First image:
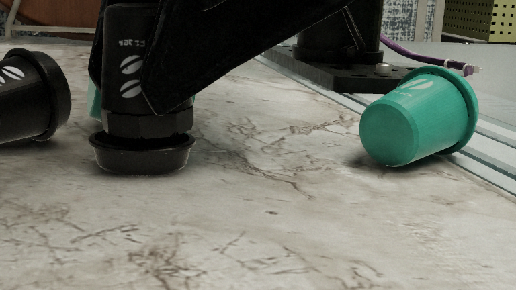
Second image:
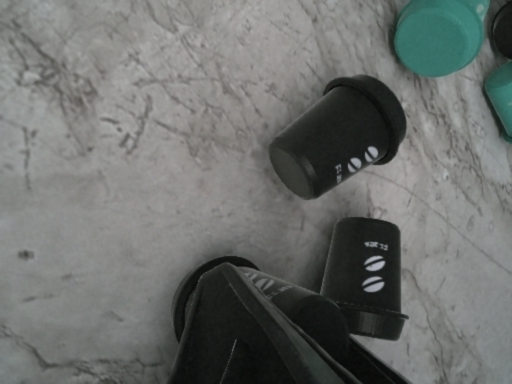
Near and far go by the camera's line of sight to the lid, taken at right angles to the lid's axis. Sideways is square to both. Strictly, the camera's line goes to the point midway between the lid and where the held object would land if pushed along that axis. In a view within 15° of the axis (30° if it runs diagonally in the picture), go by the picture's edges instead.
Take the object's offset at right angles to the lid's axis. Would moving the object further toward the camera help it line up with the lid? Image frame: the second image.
No
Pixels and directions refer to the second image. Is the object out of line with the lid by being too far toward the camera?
Yes
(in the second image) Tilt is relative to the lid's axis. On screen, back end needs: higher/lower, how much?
Lower, 3°
